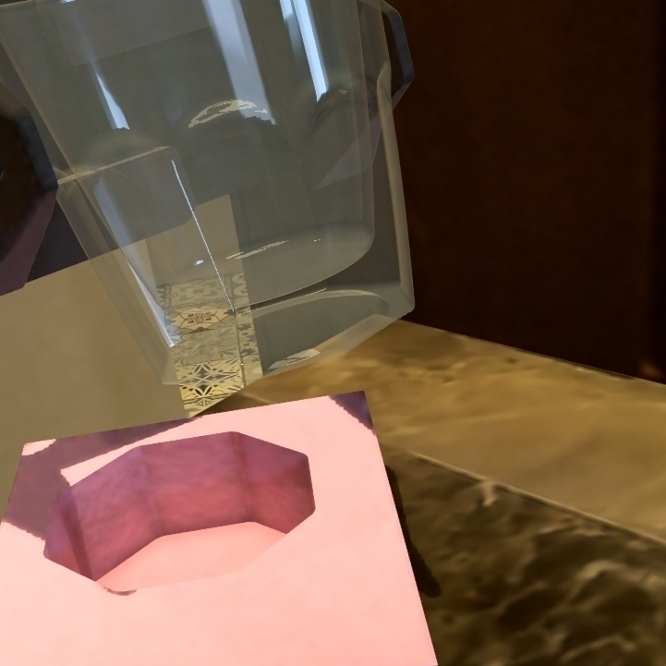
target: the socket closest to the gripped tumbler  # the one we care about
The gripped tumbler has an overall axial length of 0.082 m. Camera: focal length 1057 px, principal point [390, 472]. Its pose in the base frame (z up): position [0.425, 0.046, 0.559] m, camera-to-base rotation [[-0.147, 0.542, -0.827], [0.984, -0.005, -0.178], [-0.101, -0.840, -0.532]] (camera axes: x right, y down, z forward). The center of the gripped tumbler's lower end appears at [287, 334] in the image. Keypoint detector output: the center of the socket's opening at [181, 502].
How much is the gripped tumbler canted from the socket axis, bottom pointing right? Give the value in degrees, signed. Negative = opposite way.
7.6
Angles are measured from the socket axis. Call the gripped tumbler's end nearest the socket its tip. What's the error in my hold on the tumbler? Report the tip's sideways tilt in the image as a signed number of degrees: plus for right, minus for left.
7.6°
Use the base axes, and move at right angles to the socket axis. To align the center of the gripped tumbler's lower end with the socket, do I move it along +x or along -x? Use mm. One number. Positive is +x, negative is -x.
-5.9
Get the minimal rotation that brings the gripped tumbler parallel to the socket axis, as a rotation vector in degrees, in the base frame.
[-10, 5, 0]
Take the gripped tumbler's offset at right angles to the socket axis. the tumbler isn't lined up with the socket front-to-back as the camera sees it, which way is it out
forward, toward the camera
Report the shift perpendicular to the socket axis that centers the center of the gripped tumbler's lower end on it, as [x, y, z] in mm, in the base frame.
[-5.9, -38.4, 0.0]
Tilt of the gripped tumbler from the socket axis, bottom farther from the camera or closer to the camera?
closer
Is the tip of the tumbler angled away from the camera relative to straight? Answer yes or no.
no
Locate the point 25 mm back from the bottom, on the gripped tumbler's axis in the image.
[253, 229]
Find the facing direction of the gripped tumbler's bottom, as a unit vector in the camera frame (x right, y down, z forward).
[0.26, 0.87, 0.41]
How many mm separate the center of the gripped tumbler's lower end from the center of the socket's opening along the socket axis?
50.7 mm
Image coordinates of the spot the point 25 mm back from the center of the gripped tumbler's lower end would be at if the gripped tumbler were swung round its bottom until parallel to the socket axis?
[269, 229]
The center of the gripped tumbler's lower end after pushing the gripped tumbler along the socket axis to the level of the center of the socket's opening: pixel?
[317, 515]
